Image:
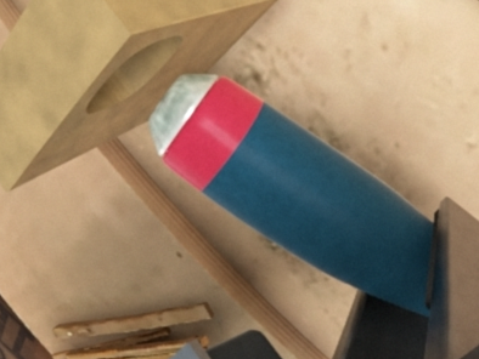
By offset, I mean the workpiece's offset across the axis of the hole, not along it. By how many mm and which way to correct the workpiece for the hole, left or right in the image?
2.6 mm left
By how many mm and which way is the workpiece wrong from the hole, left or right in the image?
2.6 mm right
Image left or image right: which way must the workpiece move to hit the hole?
Image left
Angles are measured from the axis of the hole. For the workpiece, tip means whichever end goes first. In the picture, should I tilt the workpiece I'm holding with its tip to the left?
No
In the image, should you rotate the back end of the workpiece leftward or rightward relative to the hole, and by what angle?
Leftward, 14.4°
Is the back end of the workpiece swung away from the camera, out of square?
Yes
